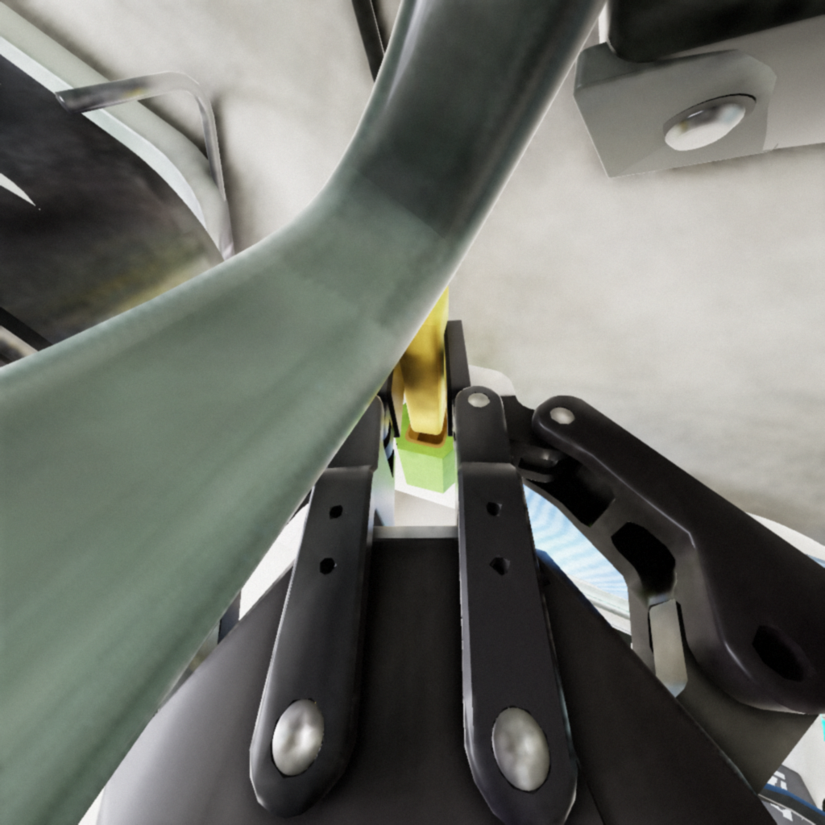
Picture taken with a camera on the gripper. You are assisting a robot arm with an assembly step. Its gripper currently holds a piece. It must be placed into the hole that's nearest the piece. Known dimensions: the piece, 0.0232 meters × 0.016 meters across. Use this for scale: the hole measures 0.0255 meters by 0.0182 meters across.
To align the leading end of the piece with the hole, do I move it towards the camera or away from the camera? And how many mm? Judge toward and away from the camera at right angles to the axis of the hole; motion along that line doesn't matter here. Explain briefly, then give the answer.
Leading end at (429, 416), hole at (430, 422)
Gap along the axis ≈ 1.2 mm
Pushed straight in, it lands at (429, 417)
Its miss has a component of 4.7 px away from the camera
Scale that way ≈ 1.51 px/mm
Offset = 4.7 / 1.51 = 3.1 mm
=> Towards, 3.1 mm

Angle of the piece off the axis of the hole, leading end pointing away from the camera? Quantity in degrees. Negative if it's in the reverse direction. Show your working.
Leading end at (429, 416)
50 mm back along its center line: (424, 351)
If it were straight, that would be at (423, 339)
The difference has a component of 10.4 px towards the camera
At about 1.66 px/mm, that's 10.4 / 1.66 = 6.3 mm
Its tail end leans asin(6.3 / 50) = 7° that way, so its leading end points away from the camera
=> 7

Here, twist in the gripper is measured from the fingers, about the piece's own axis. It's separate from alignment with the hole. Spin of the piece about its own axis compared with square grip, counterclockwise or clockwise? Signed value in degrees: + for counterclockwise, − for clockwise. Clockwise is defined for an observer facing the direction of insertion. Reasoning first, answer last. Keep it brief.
Across its leading end, its midline runs from (415, 414) to (443, 417)
Square in the fingers, that would run from (415, 416) to (443, 415)
So it's rolled about 11° clockwise
=> -11

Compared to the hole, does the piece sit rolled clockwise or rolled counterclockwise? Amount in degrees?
Counterclockwise, 5 degrees

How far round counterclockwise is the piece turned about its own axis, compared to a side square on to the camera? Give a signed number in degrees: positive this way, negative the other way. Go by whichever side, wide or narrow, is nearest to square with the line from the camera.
-14
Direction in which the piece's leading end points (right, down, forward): [0.09, 0.51, 0.86]
